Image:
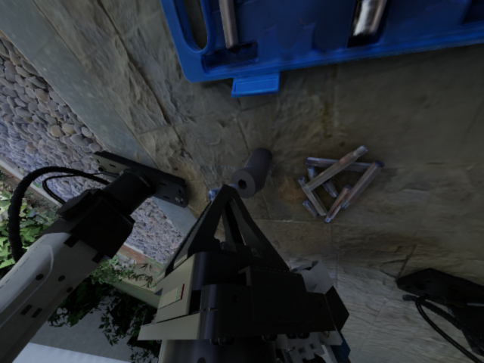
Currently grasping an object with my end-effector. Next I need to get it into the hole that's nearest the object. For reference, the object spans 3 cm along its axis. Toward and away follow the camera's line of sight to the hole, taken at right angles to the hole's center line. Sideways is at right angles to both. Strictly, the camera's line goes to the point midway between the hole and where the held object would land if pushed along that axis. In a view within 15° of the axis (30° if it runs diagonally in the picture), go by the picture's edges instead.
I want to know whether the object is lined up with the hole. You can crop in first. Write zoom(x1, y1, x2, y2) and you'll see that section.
zoom(170, 140, 270, 240)
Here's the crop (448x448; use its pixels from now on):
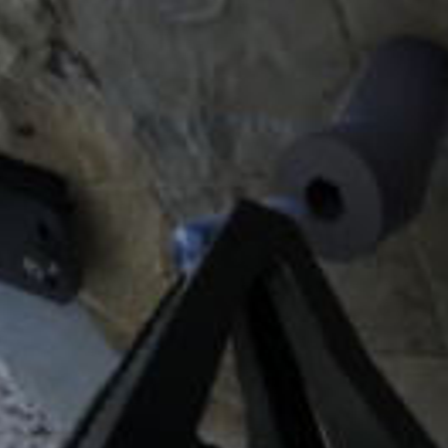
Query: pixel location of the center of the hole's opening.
(324, 200)
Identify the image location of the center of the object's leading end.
(287, 218)
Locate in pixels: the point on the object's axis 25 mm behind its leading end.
(203, 245)
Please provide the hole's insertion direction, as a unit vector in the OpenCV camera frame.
[0.58, -0.31, 0.75]
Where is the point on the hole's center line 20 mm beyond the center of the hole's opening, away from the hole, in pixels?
(271, 230)
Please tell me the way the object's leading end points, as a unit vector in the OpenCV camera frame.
[0.63, -0.18, 0.76]
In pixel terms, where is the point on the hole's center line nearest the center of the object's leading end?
(288, 220)
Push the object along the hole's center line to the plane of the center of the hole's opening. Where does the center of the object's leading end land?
(323, 198)
